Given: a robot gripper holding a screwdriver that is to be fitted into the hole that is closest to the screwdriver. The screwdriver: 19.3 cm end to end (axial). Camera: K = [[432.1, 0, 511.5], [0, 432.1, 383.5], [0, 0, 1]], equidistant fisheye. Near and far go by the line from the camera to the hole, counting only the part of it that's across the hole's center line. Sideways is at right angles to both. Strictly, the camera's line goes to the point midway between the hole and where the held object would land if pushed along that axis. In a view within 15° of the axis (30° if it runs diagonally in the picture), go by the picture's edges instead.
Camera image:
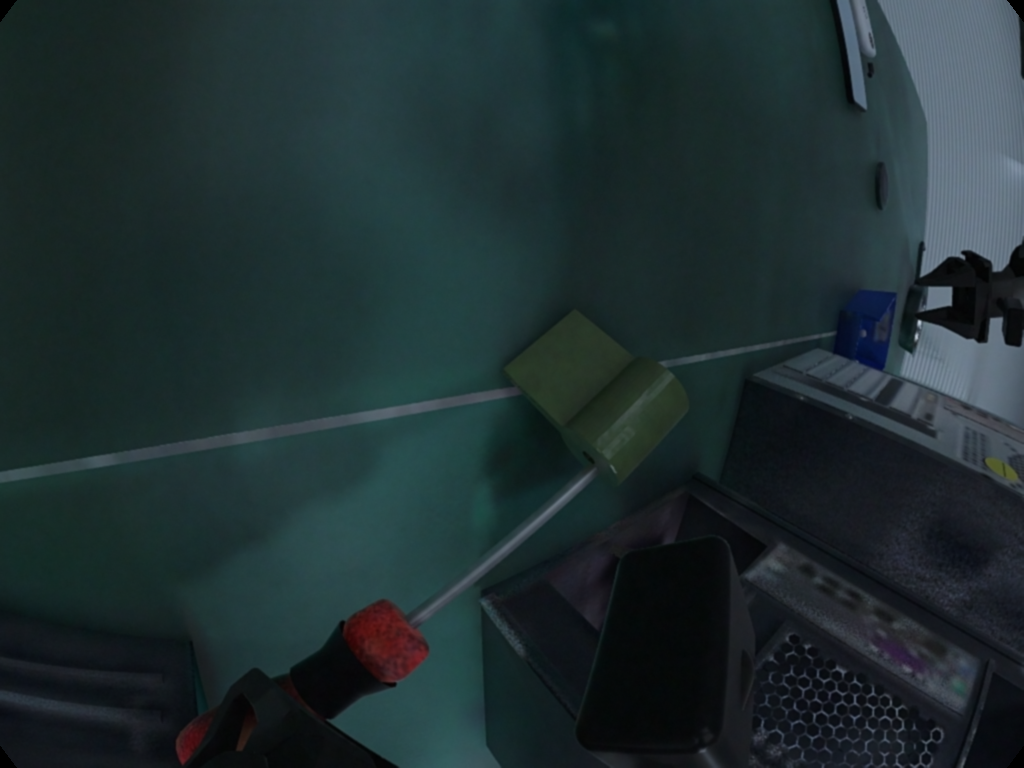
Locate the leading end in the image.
(594, 468)
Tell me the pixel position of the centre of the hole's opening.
(588, 457)
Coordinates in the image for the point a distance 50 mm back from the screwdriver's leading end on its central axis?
(495, 556)
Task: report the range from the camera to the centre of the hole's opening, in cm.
16.5 cm
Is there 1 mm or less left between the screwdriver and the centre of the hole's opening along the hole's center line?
yes
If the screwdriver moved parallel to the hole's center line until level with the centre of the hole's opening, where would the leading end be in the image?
(596, 466)
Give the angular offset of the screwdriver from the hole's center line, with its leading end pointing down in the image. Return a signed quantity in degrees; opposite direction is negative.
1
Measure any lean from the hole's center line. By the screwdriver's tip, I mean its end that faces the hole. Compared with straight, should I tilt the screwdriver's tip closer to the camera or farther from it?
Closer to the camera.
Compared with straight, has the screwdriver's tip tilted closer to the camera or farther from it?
Farther from the camera.
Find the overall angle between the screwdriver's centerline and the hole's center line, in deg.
11°
